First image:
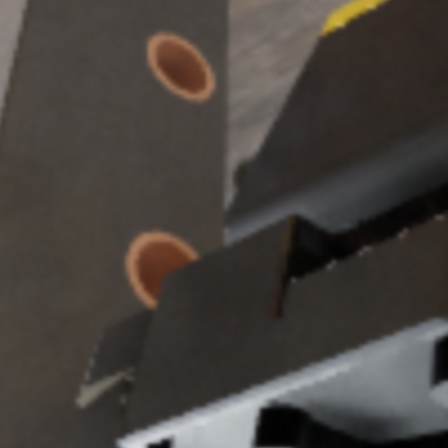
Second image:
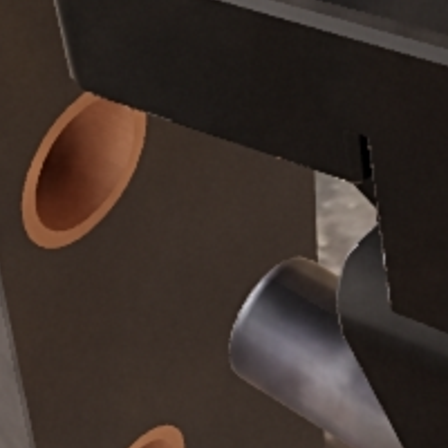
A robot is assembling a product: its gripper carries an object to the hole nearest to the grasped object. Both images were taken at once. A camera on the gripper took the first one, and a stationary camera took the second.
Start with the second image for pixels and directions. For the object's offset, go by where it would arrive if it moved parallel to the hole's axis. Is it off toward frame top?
No
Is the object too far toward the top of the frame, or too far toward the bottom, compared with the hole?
Too far toward the bottom
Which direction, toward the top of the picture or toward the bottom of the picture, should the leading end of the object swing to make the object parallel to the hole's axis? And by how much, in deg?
down, 0.3°
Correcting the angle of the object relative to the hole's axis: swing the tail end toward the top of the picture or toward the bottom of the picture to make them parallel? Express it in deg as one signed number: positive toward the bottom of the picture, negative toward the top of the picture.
-0.3
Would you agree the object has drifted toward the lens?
No
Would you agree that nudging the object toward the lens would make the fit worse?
No
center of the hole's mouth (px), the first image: [169, 274]
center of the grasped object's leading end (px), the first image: [257, 192]
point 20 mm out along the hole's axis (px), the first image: [238, 226]
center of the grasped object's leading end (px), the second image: [266, 313]
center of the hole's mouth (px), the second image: [85, 164]
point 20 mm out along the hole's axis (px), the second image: [234, 247]
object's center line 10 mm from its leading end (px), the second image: [348, 360]
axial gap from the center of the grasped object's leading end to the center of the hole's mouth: 24.5 mm
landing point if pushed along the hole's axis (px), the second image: [85, 210]
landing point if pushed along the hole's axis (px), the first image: [174, 250]
